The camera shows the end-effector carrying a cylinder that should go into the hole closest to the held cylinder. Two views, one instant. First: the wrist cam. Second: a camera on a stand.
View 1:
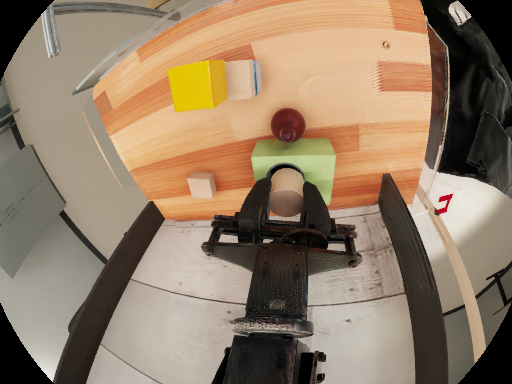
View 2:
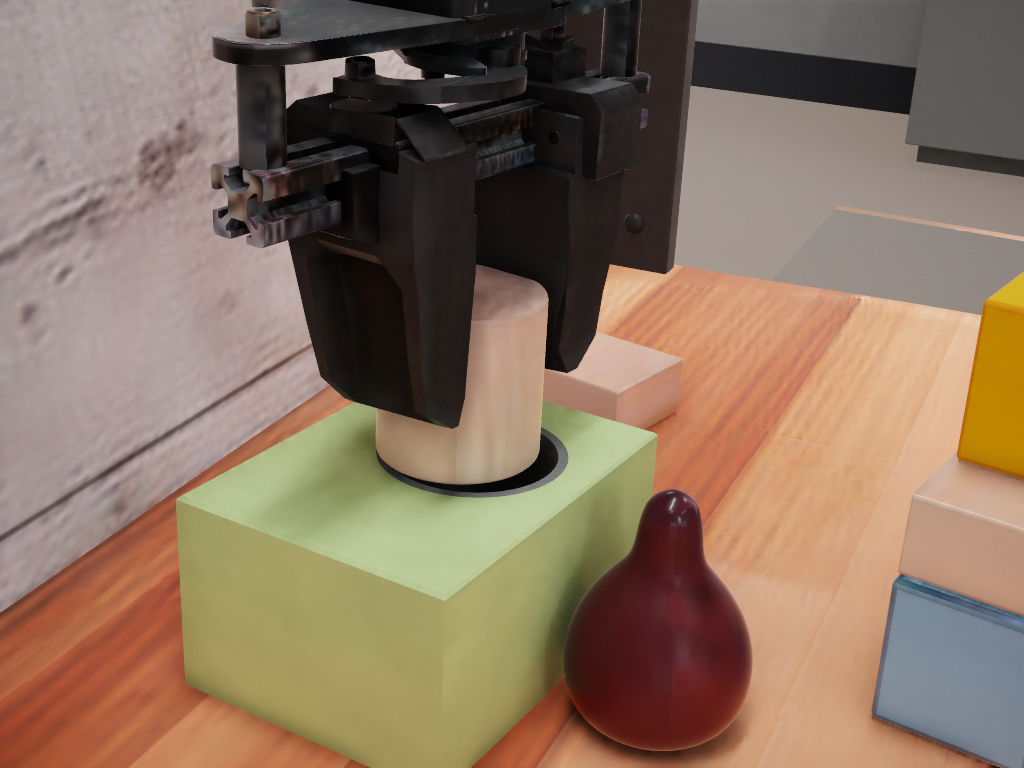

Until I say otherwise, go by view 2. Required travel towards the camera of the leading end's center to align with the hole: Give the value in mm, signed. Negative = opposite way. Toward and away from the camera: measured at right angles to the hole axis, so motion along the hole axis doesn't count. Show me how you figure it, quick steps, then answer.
View 2: leading end at [457, 448], hole at [472, 452]
View 1: leading end at [287, 181], hole at [285, 179]
Let g be the gap along the axis, d the offset away from view 2's camera, and s the offset to the right in view 2
s ≈ -2.7 mm
In view 2 it looks 0.6 mm out along the axis: 0.9 g + 0.44 d = 0.6
In view 1 it looks 2.0 mm across the axis (right is positive): -0.79 d - 0.62 s = 2.0
Solving: g = 0.9 mm, d = -0.4 mm
Answer: -0.4
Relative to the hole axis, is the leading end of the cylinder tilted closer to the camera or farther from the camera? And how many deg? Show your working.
If it were straight, the cylinder would be seen about 64° from end-on
It's seen about 64° from end-on
Its back end leans 64 - 64 = 0°
Answer: 0 degrees
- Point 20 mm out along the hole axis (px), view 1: [284, 193]
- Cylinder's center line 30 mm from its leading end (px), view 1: [285, 204]
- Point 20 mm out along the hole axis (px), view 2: [476, 349]
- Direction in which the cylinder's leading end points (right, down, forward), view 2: [-0.05, 0.92, 0.40]
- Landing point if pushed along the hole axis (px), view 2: [457, 452]
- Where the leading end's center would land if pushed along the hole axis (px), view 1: [287, 181]
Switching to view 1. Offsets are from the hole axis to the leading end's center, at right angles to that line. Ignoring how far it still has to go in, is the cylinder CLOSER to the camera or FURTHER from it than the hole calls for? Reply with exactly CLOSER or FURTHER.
FURTHER
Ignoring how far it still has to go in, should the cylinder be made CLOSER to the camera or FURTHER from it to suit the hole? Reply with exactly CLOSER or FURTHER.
CLOSER
